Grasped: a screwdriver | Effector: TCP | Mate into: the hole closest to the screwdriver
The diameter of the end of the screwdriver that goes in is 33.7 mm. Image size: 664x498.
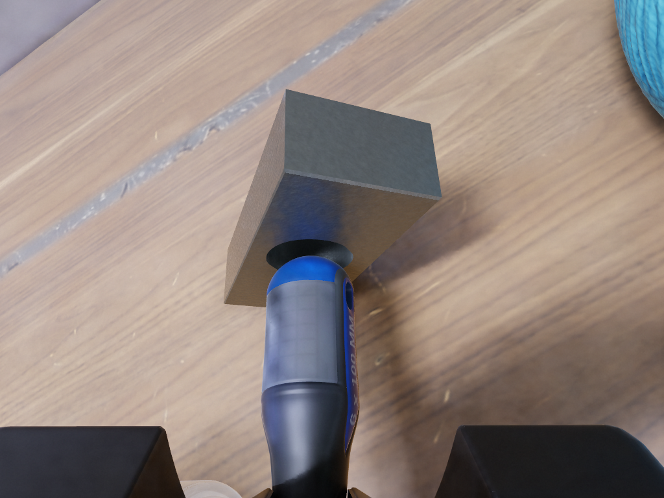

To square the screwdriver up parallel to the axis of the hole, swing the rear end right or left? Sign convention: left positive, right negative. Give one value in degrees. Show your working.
Leading end at (310, 262)
50 mm back along its center line: (310, 387)
If it were straight, that would be at (311, 390)
The difference has a component of 0.8 px left
At about 2.82 px/mm, that's 0.8 / 2.82 = 0.3 mm
Its rear end leans asin(0.3 / 50) = 0° that way
Answer: 0
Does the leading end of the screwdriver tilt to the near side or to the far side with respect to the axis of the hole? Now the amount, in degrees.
5° to the far side
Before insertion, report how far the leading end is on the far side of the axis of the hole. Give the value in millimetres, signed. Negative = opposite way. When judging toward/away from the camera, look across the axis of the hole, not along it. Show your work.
Leading end at (310, 262), hole at (309, 258)
Gap along the axis ≈ 0.6 mm
Pushed straight in, it lands at (310, 261)
Its miss has a component of 2.9 px to the far side
Scale that way ≈ 1.02 px/mm
Offset = 2.9 / 1.02 = 2.8 mm
Answer: 2.8
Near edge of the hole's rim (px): (309, 239)
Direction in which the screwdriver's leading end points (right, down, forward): [-0.03, -0.86, 0.51]
